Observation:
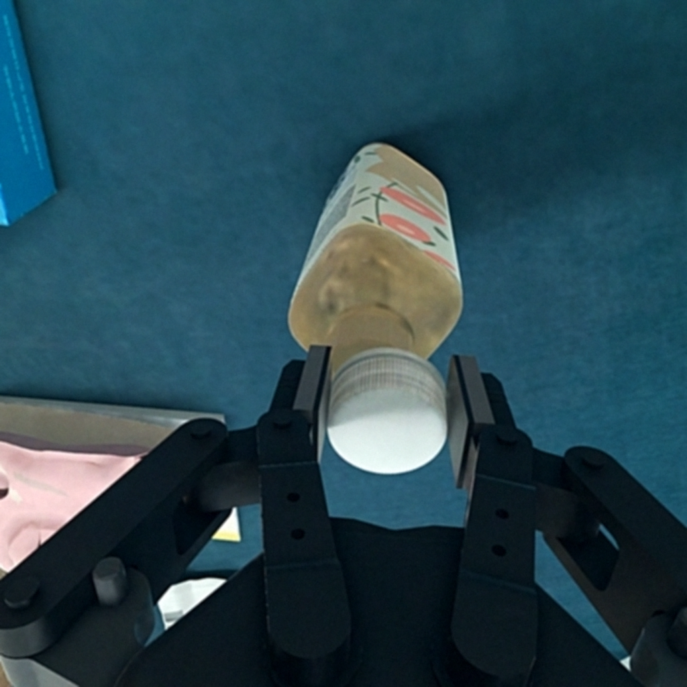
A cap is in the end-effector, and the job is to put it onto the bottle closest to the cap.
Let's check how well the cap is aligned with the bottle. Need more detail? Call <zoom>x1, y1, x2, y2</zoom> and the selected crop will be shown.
<zoom>270, 240, 530, 500</zoom>
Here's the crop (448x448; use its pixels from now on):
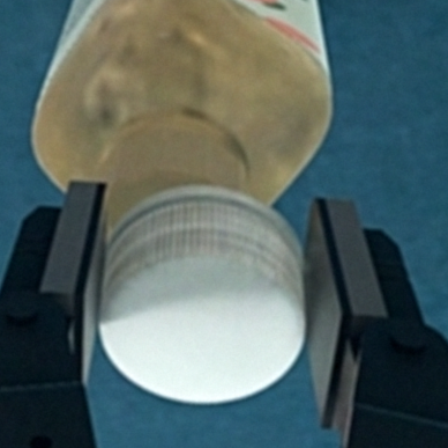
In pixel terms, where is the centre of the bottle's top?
x=166, y=240
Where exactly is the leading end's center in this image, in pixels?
x=202, y=265
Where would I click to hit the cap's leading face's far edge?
x=195, y=338
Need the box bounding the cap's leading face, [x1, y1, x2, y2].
[103, 184, 302, 338]
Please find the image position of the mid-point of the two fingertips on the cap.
x=205, y=251
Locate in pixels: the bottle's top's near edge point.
x=171, y=169
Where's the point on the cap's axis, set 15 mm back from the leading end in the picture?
x=201, y=320
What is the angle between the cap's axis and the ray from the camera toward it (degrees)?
40°
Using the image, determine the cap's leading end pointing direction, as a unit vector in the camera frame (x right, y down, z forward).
[0.07, -0.57, 0.82]
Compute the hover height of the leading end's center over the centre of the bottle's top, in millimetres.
2.9 mm
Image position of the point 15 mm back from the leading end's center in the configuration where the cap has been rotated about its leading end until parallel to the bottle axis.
x=199, y=317
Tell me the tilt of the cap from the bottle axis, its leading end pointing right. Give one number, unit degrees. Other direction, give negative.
-1
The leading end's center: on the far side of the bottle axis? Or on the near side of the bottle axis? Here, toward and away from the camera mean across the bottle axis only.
Far side
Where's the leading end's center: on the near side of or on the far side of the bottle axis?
Far side
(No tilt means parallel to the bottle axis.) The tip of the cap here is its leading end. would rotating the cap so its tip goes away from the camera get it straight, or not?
yes
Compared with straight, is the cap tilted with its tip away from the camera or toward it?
It's tilted with its tip toward the camera.
